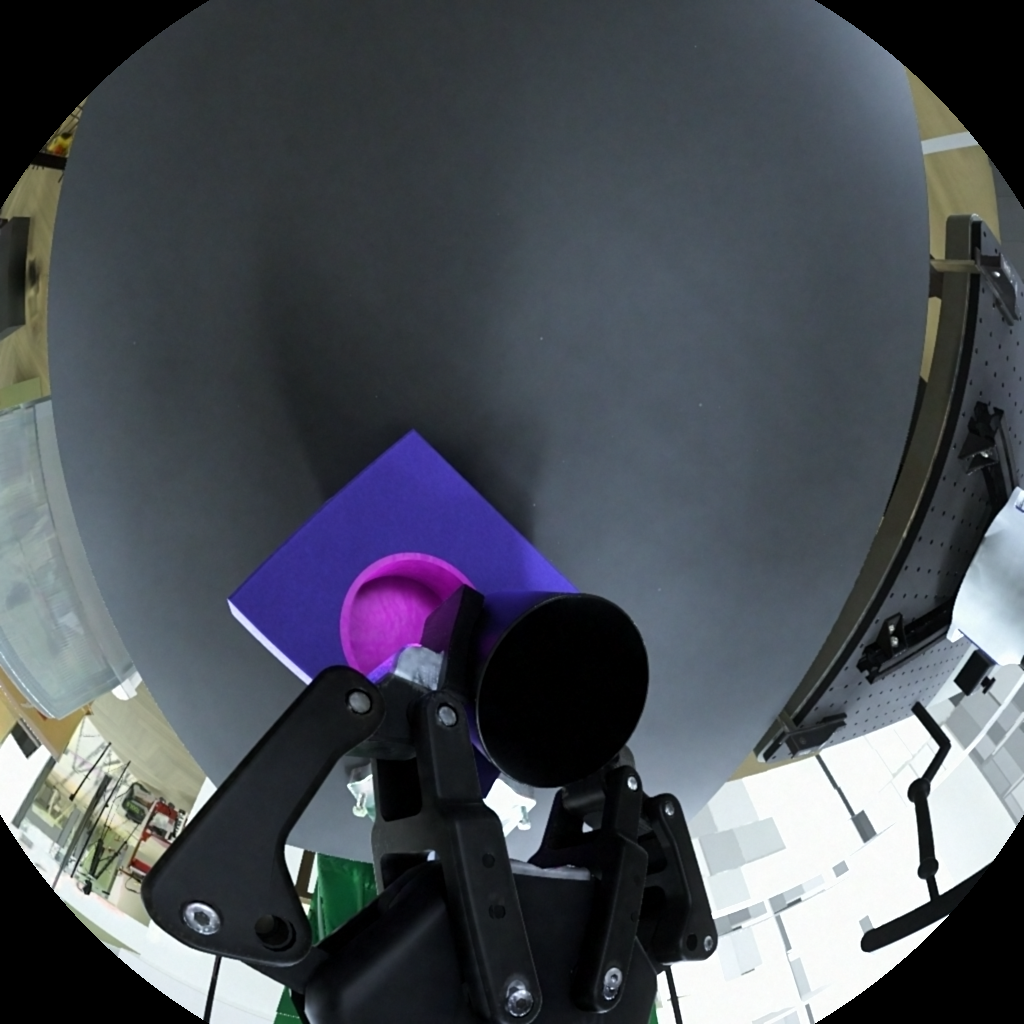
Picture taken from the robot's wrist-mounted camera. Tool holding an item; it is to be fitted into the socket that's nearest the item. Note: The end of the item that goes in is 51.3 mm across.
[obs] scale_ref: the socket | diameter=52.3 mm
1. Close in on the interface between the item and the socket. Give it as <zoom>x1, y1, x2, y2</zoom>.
<zoom>310, 480, 680, 850</zoom>
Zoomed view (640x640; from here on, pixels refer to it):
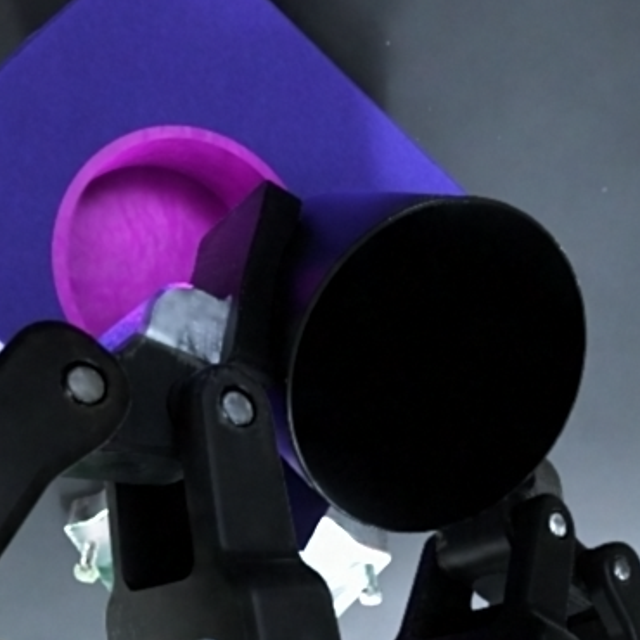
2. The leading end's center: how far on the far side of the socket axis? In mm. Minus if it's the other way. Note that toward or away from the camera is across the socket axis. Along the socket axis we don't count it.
21.1
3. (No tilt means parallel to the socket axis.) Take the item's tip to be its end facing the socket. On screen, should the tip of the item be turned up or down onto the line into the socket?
down
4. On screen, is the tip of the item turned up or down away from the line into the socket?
up
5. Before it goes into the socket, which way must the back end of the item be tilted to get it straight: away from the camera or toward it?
The back end must be tilted 13° away from the camera.
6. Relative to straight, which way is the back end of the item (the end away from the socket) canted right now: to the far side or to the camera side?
Camera side
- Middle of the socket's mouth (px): (192, 260)
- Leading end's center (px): (312, 307)
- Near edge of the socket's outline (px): (69, 285)
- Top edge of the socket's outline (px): (162, 138)
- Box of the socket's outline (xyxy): [65, 137, 303, 388]
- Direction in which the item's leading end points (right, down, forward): [-0.43, 0.13, 0.89]
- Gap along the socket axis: 5.9 mm
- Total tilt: 19°
